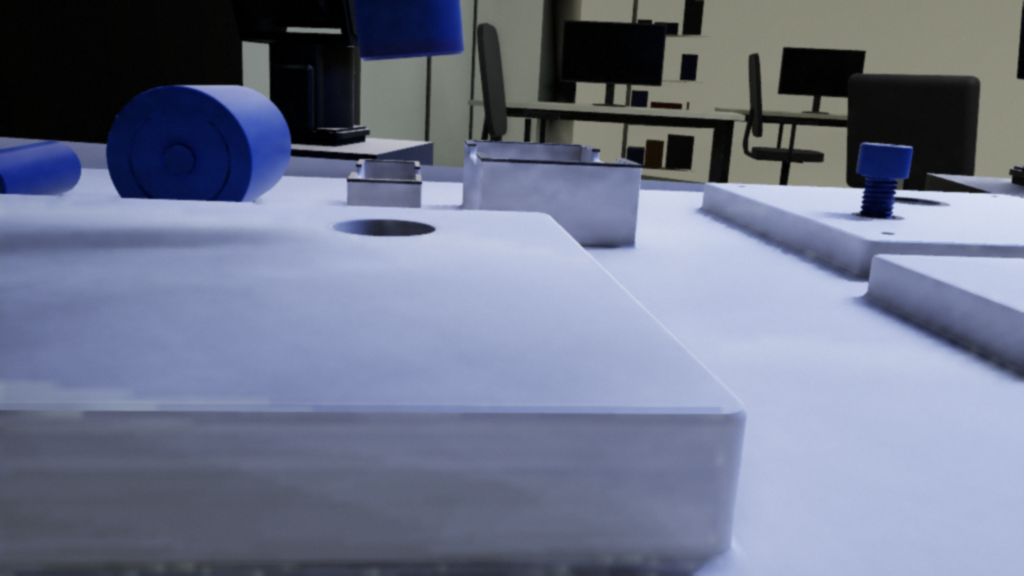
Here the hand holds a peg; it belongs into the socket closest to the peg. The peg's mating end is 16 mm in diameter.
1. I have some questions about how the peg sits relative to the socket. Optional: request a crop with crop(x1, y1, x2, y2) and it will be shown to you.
crop(250, 0, 590, 340)
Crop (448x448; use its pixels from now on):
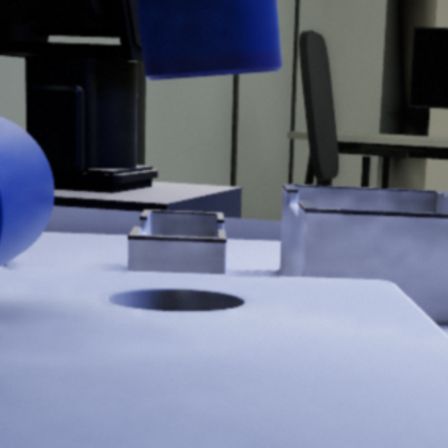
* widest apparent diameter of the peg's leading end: 137 px
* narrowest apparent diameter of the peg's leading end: 2 px
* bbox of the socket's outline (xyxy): [108, 288, 243, 311]
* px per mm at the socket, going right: 8.1
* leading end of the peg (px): (214, 75)
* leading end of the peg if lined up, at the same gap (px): (180, 74)
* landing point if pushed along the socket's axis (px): (209, 305)
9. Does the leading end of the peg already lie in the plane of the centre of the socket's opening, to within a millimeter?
no
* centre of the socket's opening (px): (176, 299)
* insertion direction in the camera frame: [-0.05, 0.97, 0.23]
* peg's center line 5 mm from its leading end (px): (210, 31)
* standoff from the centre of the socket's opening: 2.72 cm
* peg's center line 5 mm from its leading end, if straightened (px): (215, 31)
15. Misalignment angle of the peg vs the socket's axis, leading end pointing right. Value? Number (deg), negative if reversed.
7
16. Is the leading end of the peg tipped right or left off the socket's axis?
right
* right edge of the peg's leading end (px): (282, 70)
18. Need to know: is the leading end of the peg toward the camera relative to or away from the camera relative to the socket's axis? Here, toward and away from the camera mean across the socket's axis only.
toward
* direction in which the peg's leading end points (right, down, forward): [0.07, 0.96, 0.26]
